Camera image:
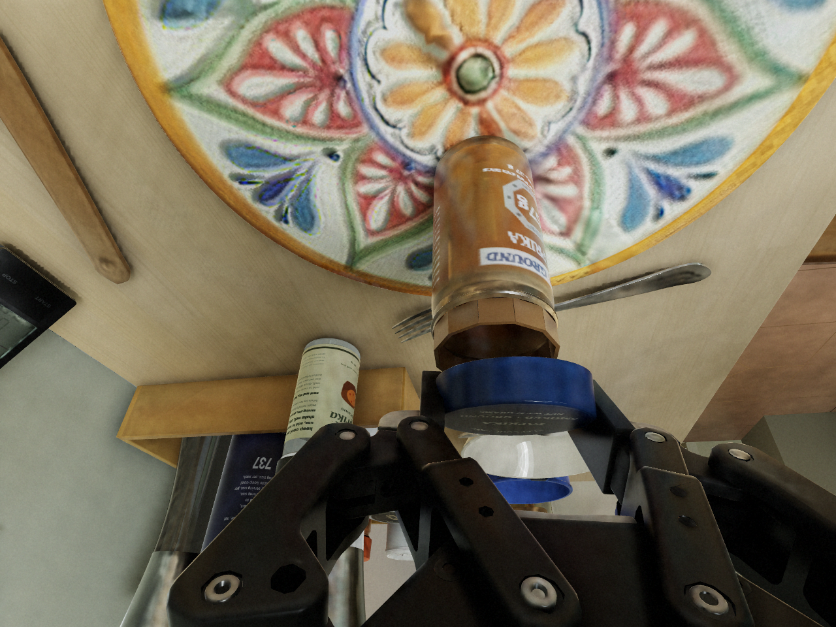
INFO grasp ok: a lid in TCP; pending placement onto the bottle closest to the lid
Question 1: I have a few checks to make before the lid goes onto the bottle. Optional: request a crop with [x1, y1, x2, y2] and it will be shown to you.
[380, 240, 630, 490]
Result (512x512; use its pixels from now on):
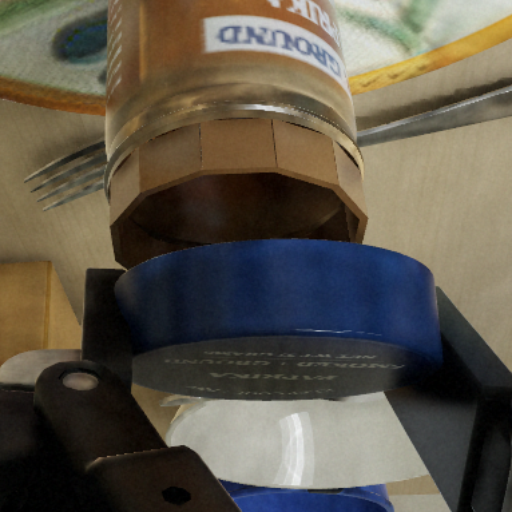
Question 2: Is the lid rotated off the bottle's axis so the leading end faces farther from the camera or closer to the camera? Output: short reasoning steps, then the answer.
Leading end at [269, 290]
10 mm back along its center line: [273, 350]
If it were straight, that would be at [275, 347]
The difference has a component of 5.0 px farther from the camera
At about 2.62 px/mm, that's 5.0 / 2.62 = 1.9 mm
Its back end leans asin(1.9 / 10) = 11° that way, so its leading end points closer to the camera
So: closer
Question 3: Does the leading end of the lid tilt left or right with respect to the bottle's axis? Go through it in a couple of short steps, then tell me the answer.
Leading end at [269, 290]
10 mm back along its center line: [273, 350]
If it were straight, that would be at [275, 347]
The difference has a component of 2.1 px left
At about 6.44 px/mm, that's 2.1 / 6.44 = 0.3 mm
Its back end leans asin(0.3 / 10) = 2° that way, so its leading end points right
So: right
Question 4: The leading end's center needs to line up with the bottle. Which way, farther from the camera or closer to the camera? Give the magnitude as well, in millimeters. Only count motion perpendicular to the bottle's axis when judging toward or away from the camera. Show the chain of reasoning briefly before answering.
Leading end at [269, 290], bottle at [236, 242]
Gap along the axis ≈ 11.6 mm
Pushed straight on, it lands at [263, 228]
Its miss has a component of 11.2 px closer to the camera
Scale that way ≈ 2.95 px/mm
Offset = 11.2 / 2.95 = 3.8 mm
So: farther, 3.8 mm
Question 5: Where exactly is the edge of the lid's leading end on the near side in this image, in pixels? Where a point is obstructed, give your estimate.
[266, 238]
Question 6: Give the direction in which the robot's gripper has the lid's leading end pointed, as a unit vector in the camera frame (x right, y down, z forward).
[0.03, -0.91, 0.42]
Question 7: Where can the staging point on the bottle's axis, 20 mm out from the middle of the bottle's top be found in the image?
[244, 348]
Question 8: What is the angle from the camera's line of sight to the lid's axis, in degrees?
74°
